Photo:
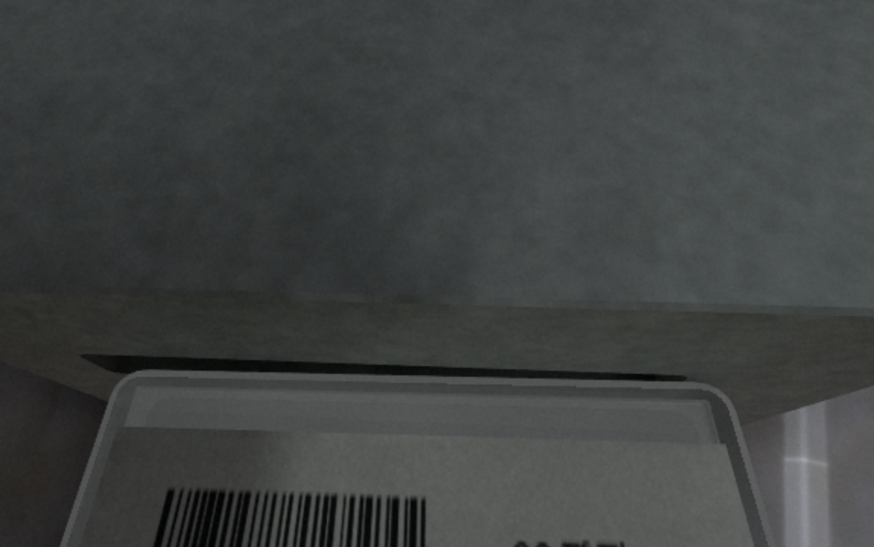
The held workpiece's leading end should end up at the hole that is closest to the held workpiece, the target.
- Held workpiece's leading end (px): [415, 381]
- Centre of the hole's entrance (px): [374, 374]
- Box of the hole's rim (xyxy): [72, 353, 693, 393]
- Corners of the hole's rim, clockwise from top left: [72, 353], [693, 375], [660, 393], [113, 373]
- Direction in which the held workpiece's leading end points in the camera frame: [0.04, -0.85, 0.52]
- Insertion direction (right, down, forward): [0.05, -0.90, 0.44]
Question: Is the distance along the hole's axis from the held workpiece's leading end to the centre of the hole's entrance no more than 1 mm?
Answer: Yes
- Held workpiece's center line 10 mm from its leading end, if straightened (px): [412, 459]
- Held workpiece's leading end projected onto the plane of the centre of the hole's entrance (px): [415, 374]
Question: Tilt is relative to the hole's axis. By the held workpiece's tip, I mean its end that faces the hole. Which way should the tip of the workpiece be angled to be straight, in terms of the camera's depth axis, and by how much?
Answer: Toward the camera, 5°
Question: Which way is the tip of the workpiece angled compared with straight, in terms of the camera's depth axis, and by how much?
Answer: Away from the camera, 5°
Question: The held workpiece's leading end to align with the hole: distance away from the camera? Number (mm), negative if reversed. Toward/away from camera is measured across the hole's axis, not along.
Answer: 0.8
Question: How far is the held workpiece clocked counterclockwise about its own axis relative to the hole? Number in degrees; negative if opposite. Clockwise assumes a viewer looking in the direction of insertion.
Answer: 0
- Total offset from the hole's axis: 5.6 mm
